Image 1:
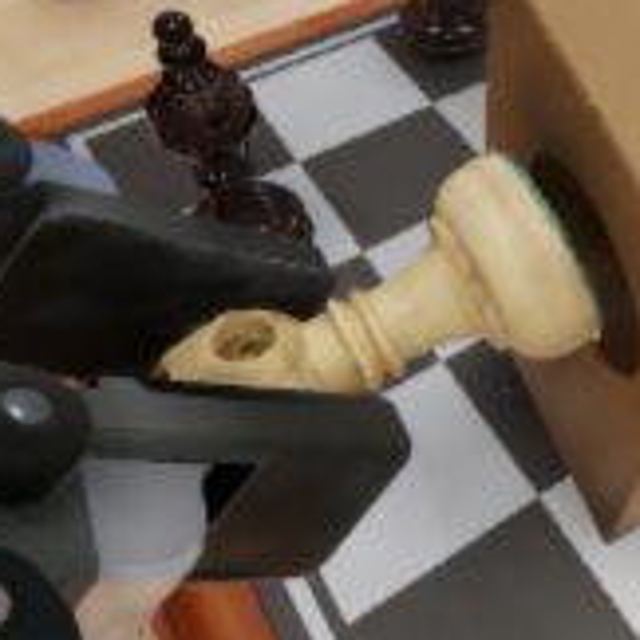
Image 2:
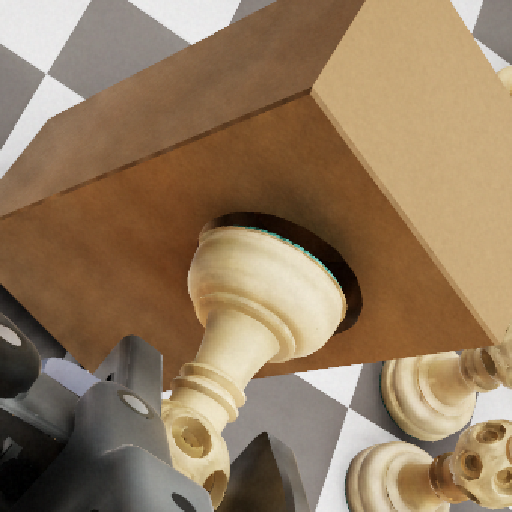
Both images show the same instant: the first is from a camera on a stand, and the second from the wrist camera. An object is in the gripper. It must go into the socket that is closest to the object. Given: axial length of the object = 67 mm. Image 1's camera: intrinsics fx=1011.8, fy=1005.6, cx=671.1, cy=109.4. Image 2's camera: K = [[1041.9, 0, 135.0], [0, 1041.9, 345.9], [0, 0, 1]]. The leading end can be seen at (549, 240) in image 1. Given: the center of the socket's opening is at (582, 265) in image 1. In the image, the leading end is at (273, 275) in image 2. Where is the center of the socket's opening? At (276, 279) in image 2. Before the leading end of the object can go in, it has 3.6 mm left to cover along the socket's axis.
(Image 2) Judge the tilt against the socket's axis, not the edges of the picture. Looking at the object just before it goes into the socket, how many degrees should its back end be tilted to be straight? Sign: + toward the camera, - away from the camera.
+8°

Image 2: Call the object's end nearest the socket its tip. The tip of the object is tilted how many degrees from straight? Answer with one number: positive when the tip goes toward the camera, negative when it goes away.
+8°

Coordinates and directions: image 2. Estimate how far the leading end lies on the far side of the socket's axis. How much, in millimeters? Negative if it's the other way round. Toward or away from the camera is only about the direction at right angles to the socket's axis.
-5.3

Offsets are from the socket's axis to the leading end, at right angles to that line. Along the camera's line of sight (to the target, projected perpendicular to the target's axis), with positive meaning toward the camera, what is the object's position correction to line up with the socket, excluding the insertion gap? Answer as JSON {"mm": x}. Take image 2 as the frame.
{"mm": -5.3}
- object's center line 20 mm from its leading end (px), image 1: (413, 317)
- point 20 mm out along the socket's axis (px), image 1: (445, 325)
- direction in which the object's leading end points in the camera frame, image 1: [0.83, -0.45, 0.34]
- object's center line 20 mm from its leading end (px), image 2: (223, 364)
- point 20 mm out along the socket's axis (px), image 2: (232, 358)
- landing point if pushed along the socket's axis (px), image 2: (281, 261)
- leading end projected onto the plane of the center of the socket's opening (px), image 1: (573, 230)

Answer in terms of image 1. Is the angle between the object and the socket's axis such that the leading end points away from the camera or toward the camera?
toward

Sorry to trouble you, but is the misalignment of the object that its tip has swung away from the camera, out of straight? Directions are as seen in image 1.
No
